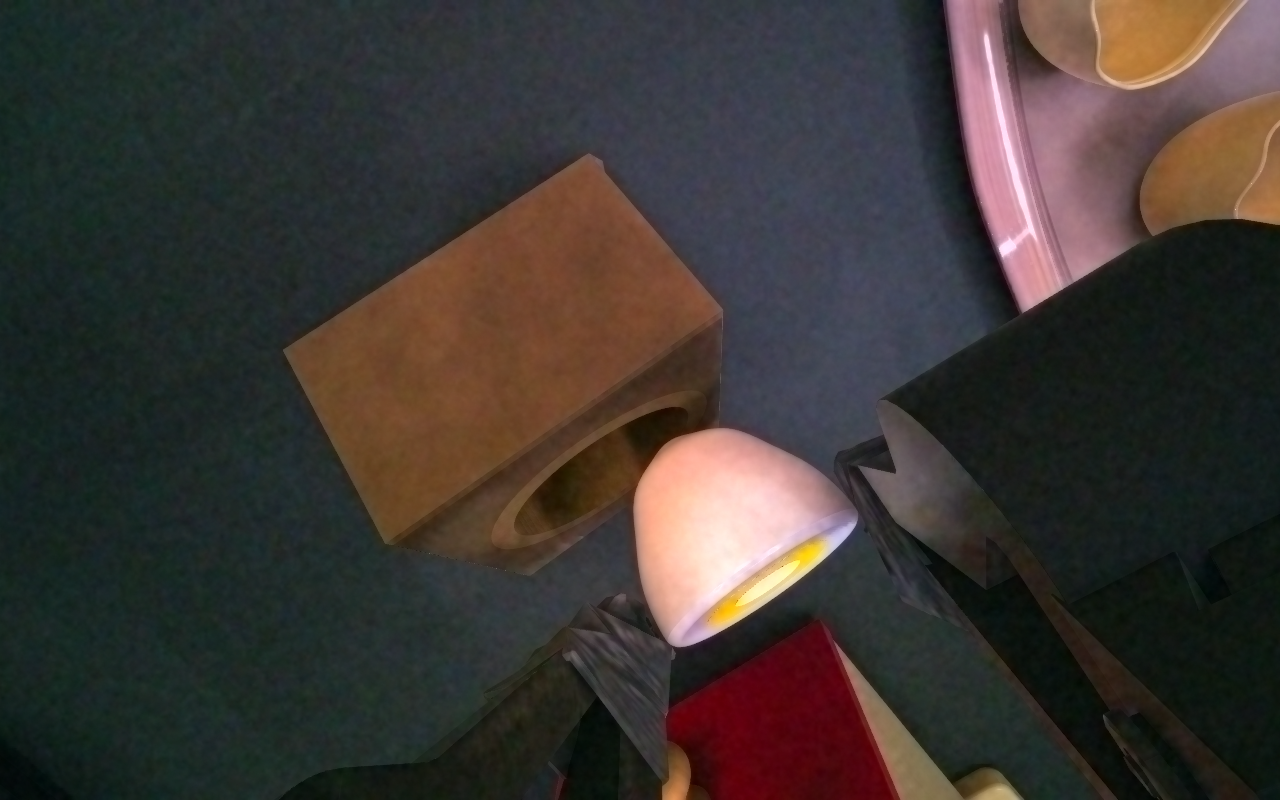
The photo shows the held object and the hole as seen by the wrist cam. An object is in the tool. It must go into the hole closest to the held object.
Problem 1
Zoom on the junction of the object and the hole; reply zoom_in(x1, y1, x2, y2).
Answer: zoom_in(450, 220, 920, 690)
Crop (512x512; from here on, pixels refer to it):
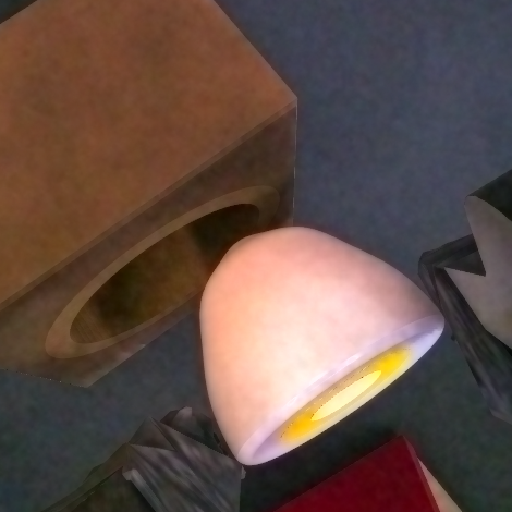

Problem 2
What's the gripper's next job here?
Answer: Tilt the object's tail end 2° right and 9° to the far side, pivoting on its leading end. Shift the object 13.5 mm left. Then push it straight in.

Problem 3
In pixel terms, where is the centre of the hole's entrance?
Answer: (168, 276)

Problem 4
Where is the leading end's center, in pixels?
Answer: (239, 244)

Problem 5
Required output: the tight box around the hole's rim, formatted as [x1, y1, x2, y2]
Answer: [70, 203, 259, 343]

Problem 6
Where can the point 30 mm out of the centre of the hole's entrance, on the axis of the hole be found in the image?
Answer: (269, 421)

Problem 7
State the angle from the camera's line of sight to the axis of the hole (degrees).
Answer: 75°

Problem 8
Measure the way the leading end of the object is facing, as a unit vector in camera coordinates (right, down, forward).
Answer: [-0.51, -0.73, 0.46]

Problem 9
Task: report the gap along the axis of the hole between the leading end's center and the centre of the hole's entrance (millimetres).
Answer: 3.0 mm

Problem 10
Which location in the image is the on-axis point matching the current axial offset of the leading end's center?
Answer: (177, 289)

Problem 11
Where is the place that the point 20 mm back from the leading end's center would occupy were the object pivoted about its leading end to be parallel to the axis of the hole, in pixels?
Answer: (308, 336)

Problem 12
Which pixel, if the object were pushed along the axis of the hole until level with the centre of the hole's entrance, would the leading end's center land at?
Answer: (229, 231)
